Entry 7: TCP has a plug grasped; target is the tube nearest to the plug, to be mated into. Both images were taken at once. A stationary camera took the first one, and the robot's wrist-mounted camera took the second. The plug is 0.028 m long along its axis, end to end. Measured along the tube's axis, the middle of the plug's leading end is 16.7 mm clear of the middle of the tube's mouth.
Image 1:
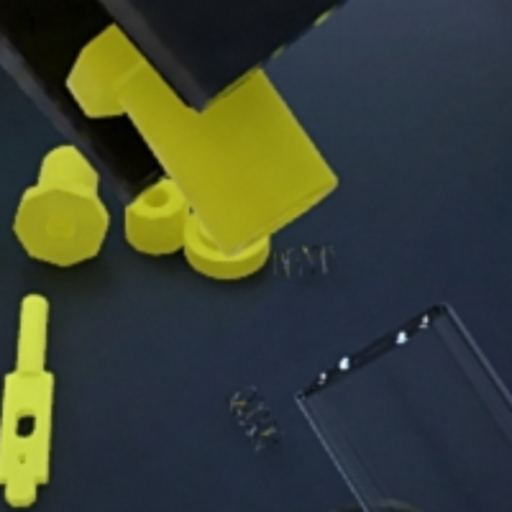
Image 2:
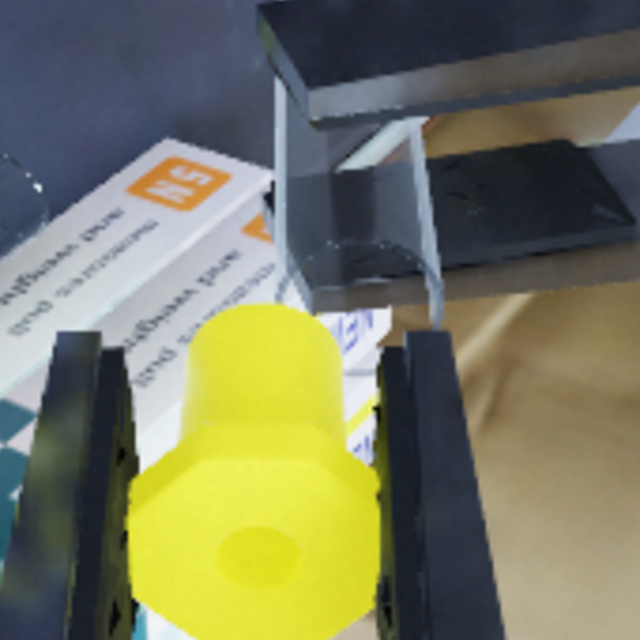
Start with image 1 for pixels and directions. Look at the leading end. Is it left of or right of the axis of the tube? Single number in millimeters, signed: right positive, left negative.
-0.5
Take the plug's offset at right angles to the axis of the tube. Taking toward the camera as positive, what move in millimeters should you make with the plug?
11.4 mm
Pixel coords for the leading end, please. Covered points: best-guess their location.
(282, 221)
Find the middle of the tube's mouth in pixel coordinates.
(370, 348)
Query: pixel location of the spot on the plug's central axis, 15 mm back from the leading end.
(211, 116)
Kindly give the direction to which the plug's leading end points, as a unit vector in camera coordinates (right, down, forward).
[0.54, 0.80, -0.26]
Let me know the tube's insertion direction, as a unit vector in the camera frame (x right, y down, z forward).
[0.51, 0.82, -0.26]
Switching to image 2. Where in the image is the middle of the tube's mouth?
(359, 310)
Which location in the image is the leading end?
(264, 363)
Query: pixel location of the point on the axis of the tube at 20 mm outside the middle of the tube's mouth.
(366, 422)
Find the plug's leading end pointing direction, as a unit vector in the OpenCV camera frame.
[0.02, -0.55, 0.83]
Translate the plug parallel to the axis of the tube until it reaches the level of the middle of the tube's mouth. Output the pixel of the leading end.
(265, 273)
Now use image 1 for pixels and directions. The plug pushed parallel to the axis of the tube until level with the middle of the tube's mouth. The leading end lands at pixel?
(363, 346)
